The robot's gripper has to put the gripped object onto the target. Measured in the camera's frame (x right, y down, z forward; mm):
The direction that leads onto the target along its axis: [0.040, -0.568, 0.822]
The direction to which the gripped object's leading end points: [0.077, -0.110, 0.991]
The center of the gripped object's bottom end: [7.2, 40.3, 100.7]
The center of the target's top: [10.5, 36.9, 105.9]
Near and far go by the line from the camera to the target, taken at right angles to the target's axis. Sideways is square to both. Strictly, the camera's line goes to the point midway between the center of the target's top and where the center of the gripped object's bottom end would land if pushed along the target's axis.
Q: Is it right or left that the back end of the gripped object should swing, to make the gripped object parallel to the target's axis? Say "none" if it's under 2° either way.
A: none

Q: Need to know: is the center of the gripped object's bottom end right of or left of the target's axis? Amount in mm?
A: 3 mm left

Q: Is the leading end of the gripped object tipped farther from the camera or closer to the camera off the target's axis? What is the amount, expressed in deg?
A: 28° farther

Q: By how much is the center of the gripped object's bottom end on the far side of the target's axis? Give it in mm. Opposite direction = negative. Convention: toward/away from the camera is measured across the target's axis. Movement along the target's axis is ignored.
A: 0
